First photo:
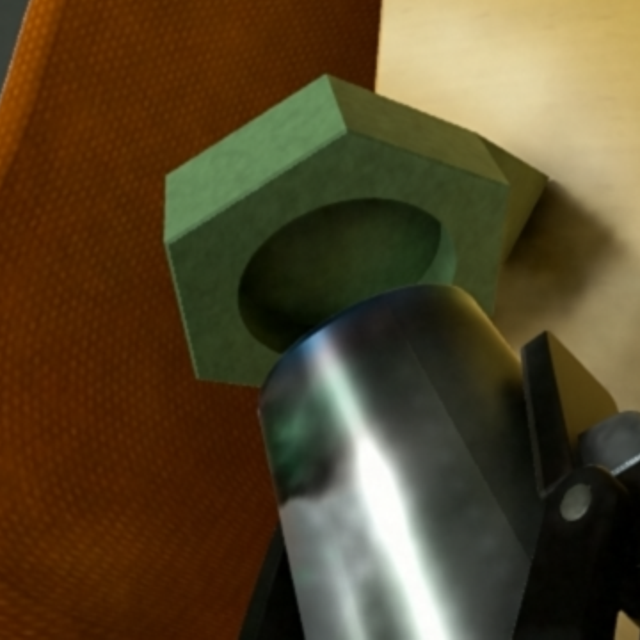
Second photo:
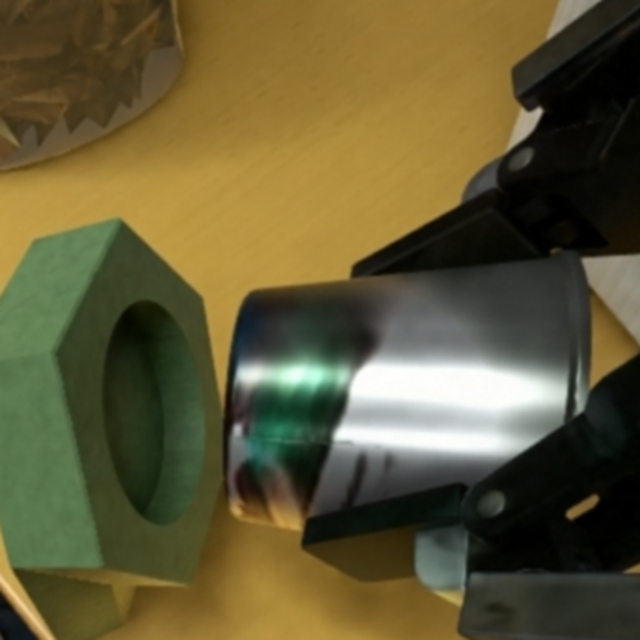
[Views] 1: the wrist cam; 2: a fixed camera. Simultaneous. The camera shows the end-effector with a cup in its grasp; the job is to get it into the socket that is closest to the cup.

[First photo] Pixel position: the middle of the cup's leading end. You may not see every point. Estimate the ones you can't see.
x=369, y=353

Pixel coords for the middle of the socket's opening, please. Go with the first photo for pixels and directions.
x=351, y=285

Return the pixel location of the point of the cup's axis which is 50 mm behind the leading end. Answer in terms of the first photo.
x=478, y=588

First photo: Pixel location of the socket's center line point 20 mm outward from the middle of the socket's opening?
x=369, y=348

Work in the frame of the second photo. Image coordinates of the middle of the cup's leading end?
x=239, y=406

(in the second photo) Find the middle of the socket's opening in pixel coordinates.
x=159, y=414

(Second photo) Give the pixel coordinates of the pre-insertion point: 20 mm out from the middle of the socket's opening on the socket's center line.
x=234, y=405

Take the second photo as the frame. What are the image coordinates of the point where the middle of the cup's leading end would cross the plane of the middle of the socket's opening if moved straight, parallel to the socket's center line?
x=159, y=415

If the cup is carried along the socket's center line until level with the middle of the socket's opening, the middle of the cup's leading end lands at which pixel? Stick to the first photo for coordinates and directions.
x=350, y=286

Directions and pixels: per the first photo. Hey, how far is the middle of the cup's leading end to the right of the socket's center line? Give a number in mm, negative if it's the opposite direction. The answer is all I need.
-0.3

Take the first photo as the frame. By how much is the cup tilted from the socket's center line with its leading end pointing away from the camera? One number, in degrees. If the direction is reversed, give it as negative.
-13

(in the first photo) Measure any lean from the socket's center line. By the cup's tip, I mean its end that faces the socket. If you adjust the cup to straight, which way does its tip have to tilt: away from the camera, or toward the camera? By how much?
Away from the camera, 13 degrees

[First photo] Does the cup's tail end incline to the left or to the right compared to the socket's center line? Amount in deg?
Right, 9 deg

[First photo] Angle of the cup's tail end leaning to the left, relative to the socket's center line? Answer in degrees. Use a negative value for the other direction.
-9
